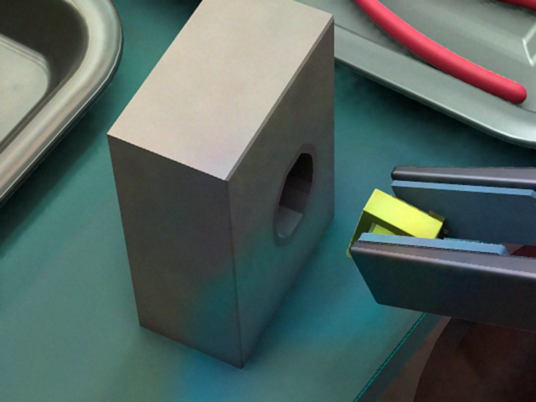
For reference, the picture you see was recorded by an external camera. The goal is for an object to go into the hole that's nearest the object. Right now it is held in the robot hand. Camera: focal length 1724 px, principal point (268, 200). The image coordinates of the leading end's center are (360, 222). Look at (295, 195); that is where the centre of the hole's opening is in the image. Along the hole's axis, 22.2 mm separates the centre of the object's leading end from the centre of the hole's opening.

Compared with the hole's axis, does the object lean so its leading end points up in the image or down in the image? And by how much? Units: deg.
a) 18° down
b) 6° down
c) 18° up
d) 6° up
d
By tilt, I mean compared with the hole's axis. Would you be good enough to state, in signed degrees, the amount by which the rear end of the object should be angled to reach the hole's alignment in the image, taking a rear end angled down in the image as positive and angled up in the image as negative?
-6°
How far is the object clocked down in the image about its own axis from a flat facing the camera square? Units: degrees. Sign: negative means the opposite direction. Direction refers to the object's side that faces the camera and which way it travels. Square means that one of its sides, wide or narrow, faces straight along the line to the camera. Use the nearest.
-32
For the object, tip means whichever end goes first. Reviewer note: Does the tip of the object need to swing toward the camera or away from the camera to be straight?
The tip needs to swing 10° away from the camera.
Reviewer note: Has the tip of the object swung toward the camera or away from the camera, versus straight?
The tip has swung 10° toward the camera.
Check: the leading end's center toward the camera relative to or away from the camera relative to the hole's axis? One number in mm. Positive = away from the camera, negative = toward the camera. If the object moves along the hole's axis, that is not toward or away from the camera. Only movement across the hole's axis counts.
-7.6
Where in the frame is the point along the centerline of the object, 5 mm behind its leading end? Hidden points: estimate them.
(376, 230)
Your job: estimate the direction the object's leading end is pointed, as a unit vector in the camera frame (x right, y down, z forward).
[-0.88, -0.46, 0.12]
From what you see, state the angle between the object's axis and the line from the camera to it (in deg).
86°
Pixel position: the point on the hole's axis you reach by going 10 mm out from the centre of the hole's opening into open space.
(327, 208)
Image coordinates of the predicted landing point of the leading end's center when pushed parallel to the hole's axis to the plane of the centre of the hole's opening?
(287, 193)
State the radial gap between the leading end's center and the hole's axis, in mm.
7.6 mm
